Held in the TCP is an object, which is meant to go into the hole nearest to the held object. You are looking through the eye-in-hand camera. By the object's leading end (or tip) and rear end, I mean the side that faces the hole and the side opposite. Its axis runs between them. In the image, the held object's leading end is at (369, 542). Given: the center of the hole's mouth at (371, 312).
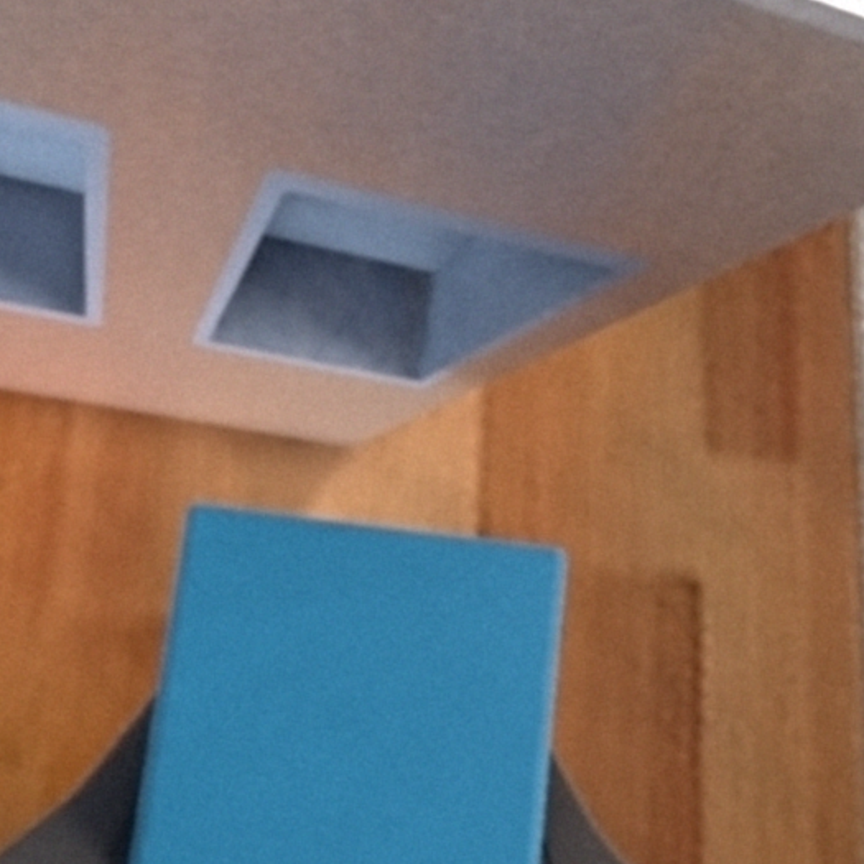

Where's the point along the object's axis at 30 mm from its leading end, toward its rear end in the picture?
(332, 837)
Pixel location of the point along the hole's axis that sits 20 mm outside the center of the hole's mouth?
(349, 472)
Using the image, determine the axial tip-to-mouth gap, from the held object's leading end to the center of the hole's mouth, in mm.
29 mm
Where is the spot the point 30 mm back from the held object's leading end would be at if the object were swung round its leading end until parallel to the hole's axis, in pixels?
(331, 838)
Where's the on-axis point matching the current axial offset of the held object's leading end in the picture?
(340, 544)
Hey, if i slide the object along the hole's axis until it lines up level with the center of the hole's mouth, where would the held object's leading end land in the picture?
(402, 289)
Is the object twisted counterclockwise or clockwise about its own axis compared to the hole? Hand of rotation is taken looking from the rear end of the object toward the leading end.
counterclockwise
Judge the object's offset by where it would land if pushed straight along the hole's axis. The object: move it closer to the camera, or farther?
Farther
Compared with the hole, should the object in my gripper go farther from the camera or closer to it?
It should go farther from the camera.
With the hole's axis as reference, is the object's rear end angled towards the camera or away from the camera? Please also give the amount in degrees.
away, 1°
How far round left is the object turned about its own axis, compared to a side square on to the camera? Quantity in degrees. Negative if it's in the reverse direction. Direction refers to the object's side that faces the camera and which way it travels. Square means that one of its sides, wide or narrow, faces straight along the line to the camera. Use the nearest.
-1
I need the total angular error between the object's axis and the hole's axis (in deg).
1°
